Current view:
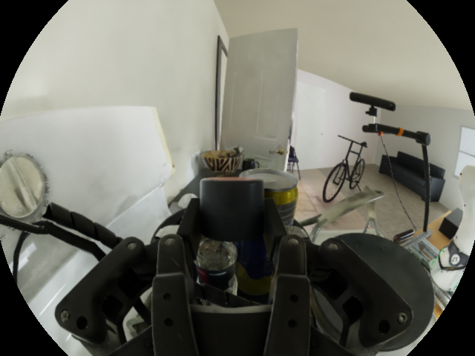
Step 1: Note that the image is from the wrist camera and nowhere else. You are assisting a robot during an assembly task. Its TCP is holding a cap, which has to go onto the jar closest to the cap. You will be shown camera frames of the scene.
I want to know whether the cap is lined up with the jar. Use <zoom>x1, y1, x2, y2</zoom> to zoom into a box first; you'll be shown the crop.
<zoom>150, 150, 340, 340</zoom>
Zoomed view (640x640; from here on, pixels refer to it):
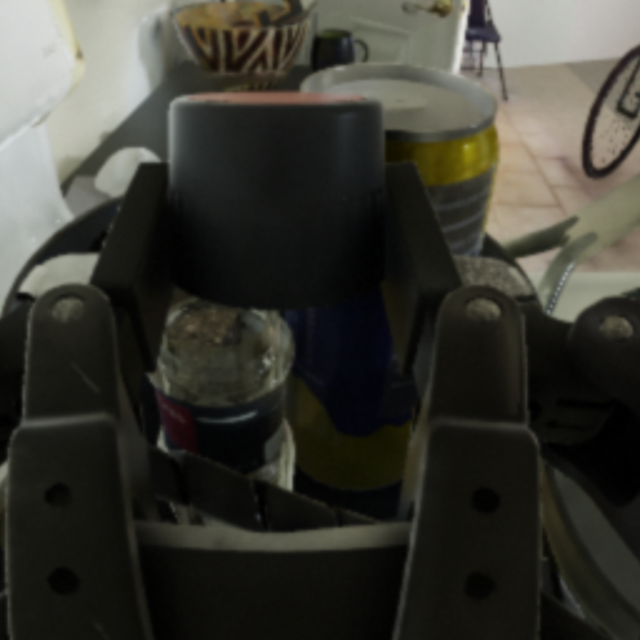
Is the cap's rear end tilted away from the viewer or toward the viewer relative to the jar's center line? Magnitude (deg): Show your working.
If it were straight, the cap would be seen about 53° from end-on
It's seen about 70° from end-on
Its rear end leans 70 - 53 = 17° away from the viewer, so its lower end points toward the viewer
Answer: 17° away
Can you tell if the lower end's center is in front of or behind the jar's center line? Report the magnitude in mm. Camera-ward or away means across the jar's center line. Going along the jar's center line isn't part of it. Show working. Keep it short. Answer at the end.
Lower end at (276, 265), jar at (214, 308)
Gap along the axis ≈ 27.0 mm
Pushed straight on, it lands at (276, 357)
Its miss has a component of 51.4 px toward the viewer
Scale that way ≈ 2.83 px/mm
Offset = 51.4 / 2.83 = 18.2 mm
Answer: 18.2 mm in front
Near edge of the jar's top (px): (213, 355)
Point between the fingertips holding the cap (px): (277, 201)
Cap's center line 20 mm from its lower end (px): (276, 168)
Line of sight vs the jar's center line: 49°
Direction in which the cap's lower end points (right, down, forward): [0.00, 1.00, 0.06]
